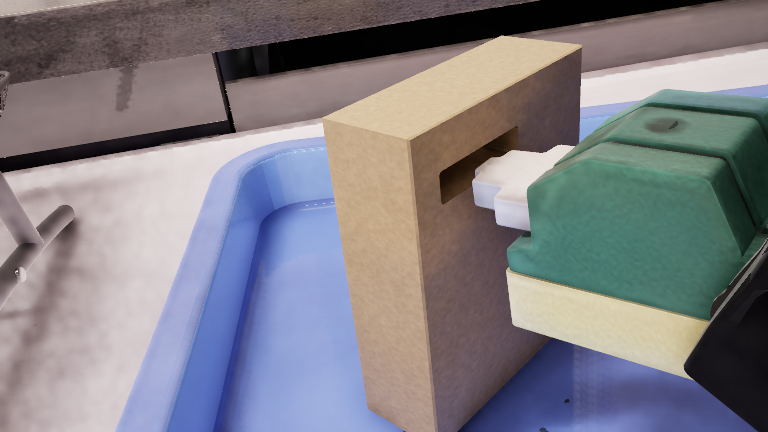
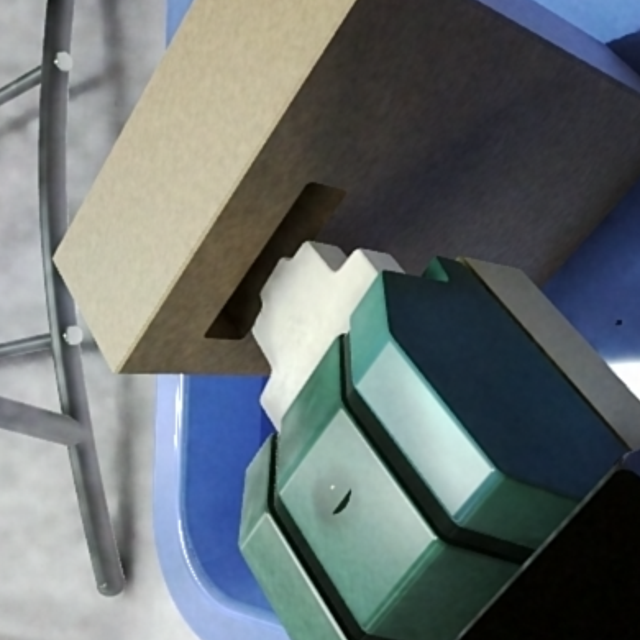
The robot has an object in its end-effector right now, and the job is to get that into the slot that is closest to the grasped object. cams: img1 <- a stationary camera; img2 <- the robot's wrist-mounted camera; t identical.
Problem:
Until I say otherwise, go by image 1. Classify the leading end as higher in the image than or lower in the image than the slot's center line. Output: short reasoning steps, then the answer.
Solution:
Leading end at (483, 175), slot at (481, 163)
Gap along the axis ≈ 1.3 mm
Pushed straight in, it lands at (479, 174)
Its miss has a component of 11.0 px down in the image
Scale that way ≈ 3.79 px/mm
Offset = 11.0 / 3.79 = 2.9 mm
=> lower
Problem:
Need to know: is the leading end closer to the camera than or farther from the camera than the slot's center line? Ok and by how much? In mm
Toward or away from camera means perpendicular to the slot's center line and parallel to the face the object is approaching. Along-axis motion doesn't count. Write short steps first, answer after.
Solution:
Image 1: leading end at (483, 175), slot at (481, 163)
Image 2: leading end at (285, 277), slot at (273, 266)
Let g be the gap along the axis, d the offset away from image 1's camera, and s the offset downward in image 1
s ≈ 2.9 mm
In image 1 it looks 1.4 mm out along the axis: 0.84 g + 0.54 d = 1.4
In image 2 it looks 0.8 mm across the axis (right is positive): 1.0 d + 0.04 s = 0.8
Solving: g = 1.2 mm, d = 0.7 mm
=> farther, 0.7 mm
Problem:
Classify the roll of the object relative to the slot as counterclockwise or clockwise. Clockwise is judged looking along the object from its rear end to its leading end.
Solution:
counterclockwise
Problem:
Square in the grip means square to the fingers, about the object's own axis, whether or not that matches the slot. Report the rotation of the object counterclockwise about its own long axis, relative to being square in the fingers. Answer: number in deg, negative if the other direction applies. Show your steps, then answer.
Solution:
Across its leading end, its midline runs from (482, 162) to (485, 188)
Square in the fingers, that would run from (482, 162) to (485, 188)
So it's rolled about 0°
=> 0
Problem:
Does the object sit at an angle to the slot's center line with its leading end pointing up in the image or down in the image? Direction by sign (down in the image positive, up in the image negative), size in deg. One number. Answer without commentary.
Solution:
+5
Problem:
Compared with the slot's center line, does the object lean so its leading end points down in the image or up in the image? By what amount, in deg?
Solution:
down, 5 degrees
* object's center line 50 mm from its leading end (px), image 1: (676, 205)
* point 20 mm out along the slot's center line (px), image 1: (547, 180)
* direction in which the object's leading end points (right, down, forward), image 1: [-0.76, -0.17, 0.63]
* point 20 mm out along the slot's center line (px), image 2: (331, 351)
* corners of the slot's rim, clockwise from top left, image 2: (308, 181), (348, 190), (242, 340), (201, 338)
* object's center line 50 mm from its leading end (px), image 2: (441, 499)
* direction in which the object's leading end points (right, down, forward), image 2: [-0.50, -0.68, 0.54]
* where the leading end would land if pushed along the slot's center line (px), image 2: (282, 272)
